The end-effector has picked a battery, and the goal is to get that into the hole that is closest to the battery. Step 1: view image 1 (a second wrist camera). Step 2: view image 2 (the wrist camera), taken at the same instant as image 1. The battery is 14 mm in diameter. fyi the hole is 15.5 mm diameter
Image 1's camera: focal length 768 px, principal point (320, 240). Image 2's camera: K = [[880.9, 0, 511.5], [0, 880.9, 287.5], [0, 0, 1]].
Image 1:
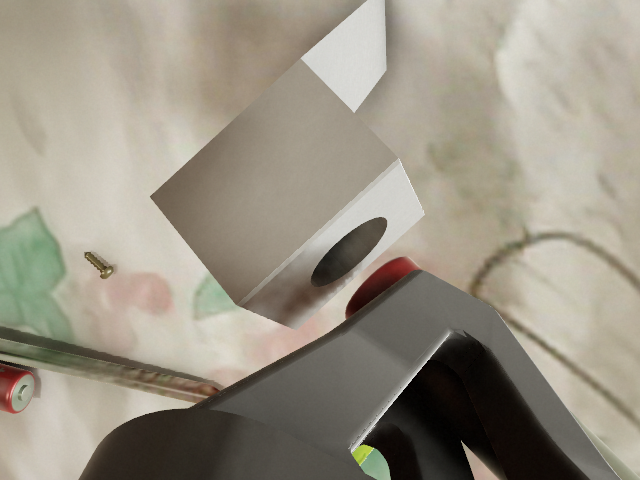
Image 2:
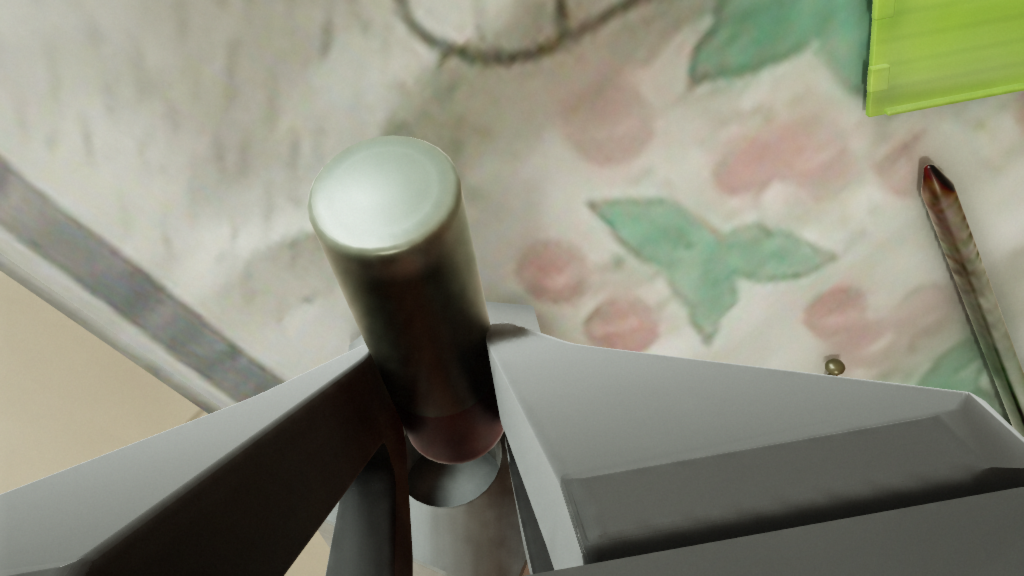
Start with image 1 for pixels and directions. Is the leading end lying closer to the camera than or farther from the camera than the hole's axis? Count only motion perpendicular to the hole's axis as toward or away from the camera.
farther

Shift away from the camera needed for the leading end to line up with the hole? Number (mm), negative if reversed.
-3.3

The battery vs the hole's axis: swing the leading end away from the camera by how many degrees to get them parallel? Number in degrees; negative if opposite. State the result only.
-1

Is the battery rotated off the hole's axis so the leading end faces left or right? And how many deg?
3 deg left
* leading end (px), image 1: (370, 281)
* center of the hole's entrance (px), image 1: (349, 252)
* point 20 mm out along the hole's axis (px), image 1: (435, 349)
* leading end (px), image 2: (458, 421)
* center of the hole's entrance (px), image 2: (446, 453)
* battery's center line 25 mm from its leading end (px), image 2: (427, 329)
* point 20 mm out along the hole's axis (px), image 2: (432, 389)
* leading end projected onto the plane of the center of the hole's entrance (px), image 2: (460, 435)
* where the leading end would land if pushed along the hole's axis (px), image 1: (351, 259)

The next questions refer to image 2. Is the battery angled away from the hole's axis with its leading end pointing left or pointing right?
right

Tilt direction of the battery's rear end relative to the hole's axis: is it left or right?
left
